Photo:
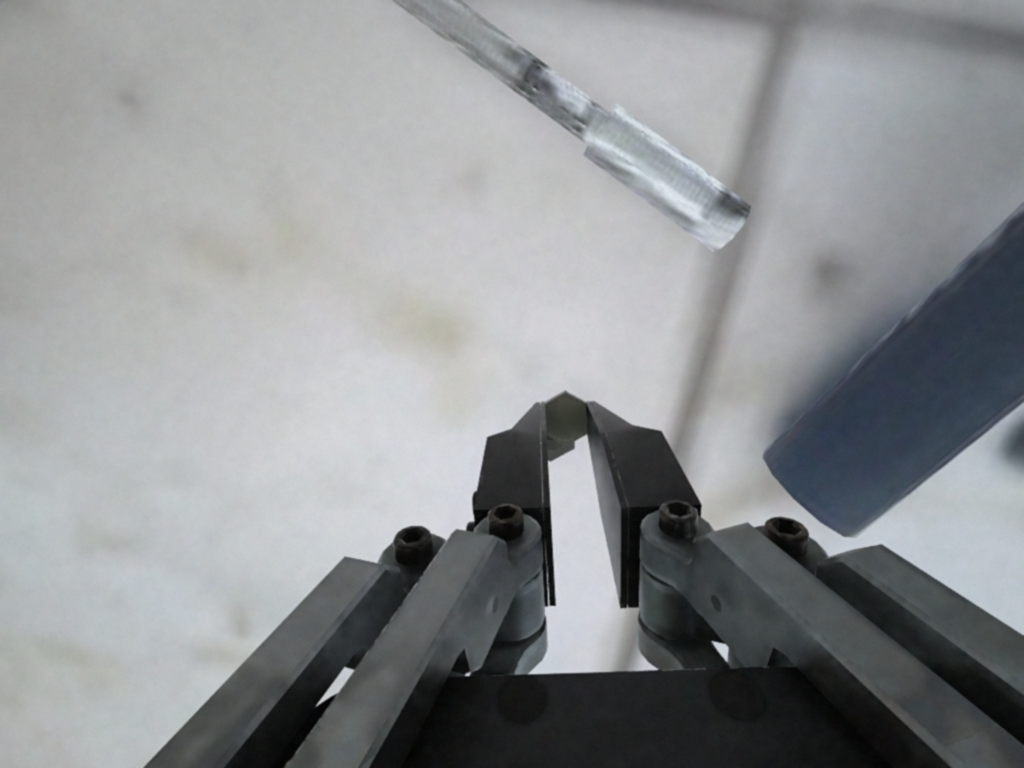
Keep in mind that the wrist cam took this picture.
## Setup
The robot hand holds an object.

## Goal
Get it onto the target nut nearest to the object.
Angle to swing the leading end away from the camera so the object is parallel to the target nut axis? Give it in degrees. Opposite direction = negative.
-7
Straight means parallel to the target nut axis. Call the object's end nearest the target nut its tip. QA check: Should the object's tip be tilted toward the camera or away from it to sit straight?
The tip should be tilted 7° toward the camera.
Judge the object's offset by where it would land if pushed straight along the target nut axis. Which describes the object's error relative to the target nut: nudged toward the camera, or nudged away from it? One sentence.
It's nudged toward the camera.
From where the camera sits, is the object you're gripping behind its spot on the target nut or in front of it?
In front
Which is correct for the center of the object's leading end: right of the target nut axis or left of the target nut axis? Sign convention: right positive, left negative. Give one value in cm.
0.50
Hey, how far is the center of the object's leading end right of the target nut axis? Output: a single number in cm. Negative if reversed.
0.50
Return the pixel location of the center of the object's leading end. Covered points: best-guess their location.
(565, 416)
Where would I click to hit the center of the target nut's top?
(551, 437)
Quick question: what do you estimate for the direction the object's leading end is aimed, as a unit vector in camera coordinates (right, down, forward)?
[0.05, -0.15, 0.99]
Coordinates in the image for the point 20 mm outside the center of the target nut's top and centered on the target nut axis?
(555, 466)
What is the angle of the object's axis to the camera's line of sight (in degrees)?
13°
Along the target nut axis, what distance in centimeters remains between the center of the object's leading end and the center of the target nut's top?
0.30 cm
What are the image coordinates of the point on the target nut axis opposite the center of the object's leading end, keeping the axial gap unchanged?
(551, 441)
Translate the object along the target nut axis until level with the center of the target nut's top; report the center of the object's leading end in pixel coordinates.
(564, 412)
